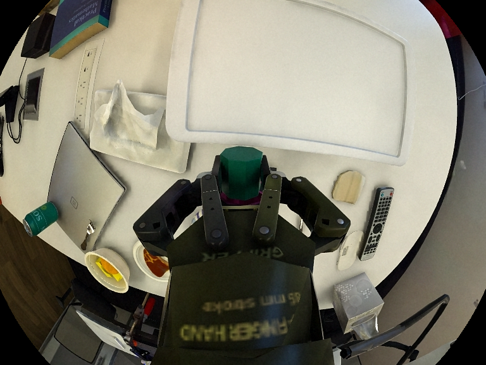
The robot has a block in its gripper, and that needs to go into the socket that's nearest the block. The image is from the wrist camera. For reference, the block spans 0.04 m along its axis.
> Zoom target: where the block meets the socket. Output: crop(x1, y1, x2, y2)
crop(190, 120, 290, 220)
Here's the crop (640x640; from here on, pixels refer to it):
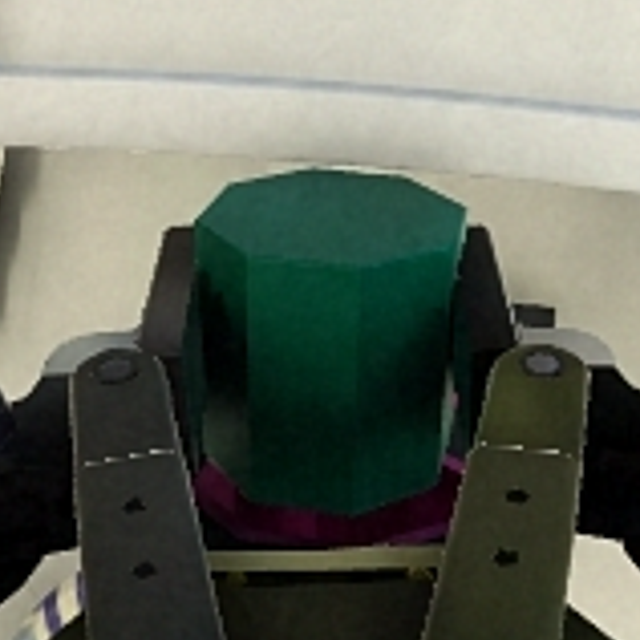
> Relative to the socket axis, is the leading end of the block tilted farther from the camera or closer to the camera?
farther
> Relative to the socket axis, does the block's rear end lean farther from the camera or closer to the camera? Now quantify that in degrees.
12° closer
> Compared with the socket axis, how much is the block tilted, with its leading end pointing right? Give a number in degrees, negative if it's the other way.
0
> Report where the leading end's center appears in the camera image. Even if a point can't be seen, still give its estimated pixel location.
(329, 444)
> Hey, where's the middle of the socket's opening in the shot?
(339, 485)
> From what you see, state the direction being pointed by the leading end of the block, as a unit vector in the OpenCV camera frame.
[-0.02, 0.86, 0.51]
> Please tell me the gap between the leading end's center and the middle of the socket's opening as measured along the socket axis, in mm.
7.8
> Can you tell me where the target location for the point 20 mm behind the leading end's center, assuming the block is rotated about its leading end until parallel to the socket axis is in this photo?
(331, 324)
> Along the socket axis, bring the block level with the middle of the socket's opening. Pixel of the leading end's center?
(328, 489)
